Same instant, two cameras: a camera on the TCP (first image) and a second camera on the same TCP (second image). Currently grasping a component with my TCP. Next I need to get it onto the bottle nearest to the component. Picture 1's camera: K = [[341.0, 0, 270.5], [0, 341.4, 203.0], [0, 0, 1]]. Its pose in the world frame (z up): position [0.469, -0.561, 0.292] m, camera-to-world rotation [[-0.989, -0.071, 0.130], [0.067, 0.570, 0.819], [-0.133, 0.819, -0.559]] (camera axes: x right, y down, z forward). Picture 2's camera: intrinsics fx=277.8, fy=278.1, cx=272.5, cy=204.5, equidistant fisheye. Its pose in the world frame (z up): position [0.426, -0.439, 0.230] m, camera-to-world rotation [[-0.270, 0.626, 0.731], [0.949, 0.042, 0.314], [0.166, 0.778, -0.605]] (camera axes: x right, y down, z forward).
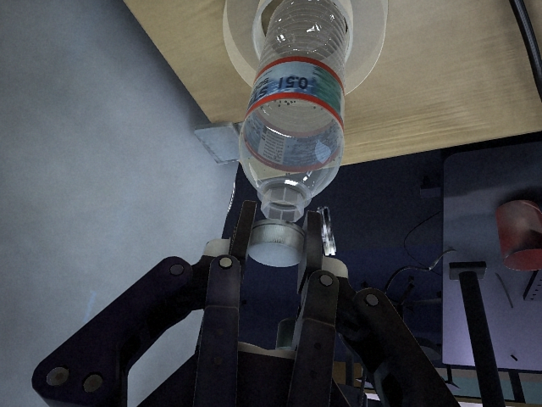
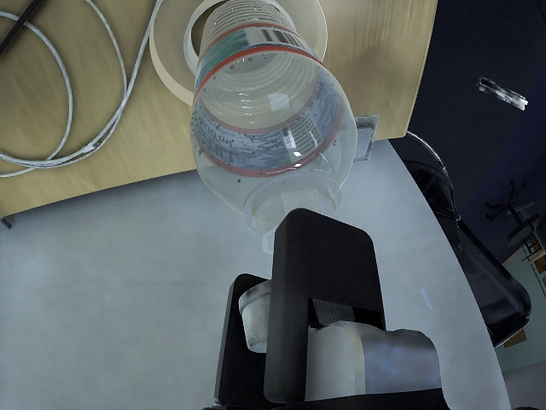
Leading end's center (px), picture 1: [277, 233]
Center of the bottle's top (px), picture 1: [281, 212]
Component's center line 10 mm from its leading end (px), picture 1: [275, 251]
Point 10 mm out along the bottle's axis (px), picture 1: [279, 228]
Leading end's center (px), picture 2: [296, 294]
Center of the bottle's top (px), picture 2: [301, 238]
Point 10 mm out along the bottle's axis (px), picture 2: [309, 270]
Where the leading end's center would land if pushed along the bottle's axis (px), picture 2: [284, 238]
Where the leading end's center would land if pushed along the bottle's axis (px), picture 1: [281, 206]

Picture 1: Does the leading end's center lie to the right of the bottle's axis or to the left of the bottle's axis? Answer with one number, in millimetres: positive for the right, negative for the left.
-1

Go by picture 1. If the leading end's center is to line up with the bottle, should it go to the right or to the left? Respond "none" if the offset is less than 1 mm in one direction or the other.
none

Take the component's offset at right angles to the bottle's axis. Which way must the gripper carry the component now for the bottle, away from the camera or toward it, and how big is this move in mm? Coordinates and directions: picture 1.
Away from the camera, 5 mm.

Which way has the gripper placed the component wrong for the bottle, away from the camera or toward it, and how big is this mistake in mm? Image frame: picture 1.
Toward the camera, 5 mm.
